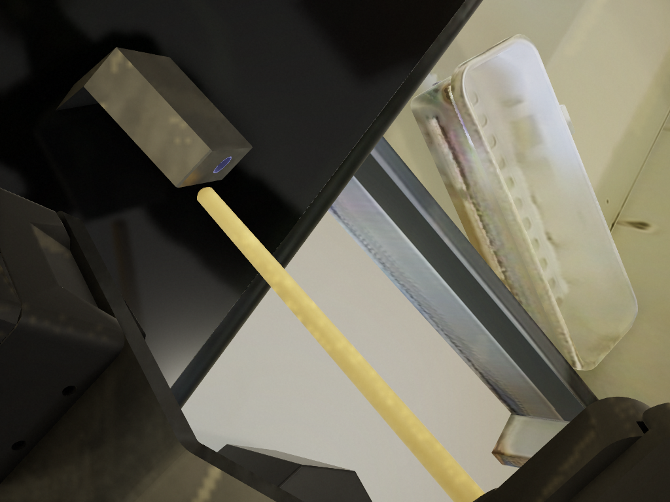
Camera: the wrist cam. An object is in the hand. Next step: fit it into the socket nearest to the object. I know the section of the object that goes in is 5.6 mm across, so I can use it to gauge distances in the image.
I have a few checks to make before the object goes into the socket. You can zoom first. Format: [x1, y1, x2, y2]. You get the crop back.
[140, 130, 270, 260]
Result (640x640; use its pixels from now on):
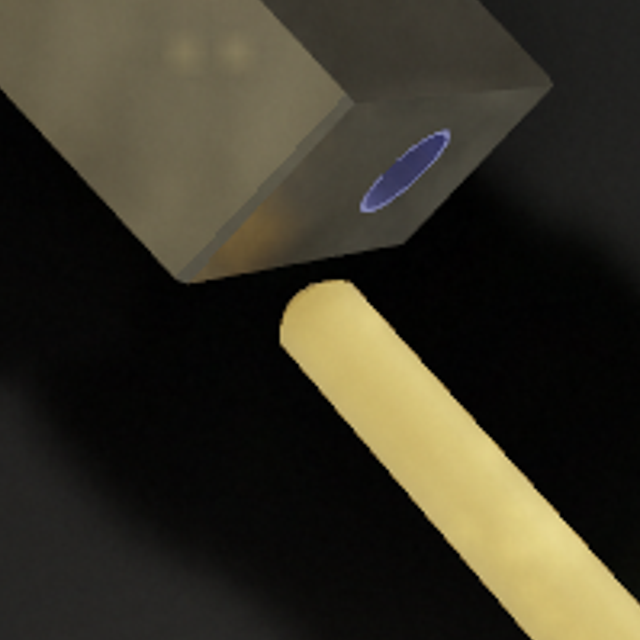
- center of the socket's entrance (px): [405, 171]

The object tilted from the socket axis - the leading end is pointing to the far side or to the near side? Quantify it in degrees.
17.7° to the far side
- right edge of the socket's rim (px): [445, 135]

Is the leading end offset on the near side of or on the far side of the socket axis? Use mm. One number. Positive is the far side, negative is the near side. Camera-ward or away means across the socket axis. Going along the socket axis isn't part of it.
-3.6

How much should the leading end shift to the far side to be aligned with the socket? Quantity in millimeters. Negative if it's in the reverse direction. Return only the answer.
3.6

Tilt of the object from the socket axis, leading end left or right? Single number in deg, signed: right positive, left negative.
0.9

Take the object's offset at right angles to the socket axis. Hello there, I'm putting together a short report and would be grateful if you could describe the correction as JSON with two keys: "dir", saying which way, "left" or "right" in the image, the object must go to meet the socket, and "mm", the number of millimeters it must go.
{"dir": "right", "mm": 9.4}

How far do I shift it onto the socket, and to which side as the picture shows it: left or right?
9.4 mm to the right
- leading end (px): [308, 304]
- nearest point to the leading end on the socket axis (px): [437, 206]
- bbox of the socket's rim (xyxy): [364, 134, 446, 208]
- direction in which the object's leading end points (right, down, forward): [-0.64, -0.69, 0.34]
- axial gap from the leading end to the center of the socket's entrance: 2.8 mm
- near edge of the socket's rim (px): [397, 161]
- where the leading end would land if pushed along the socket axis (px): [275, 269]
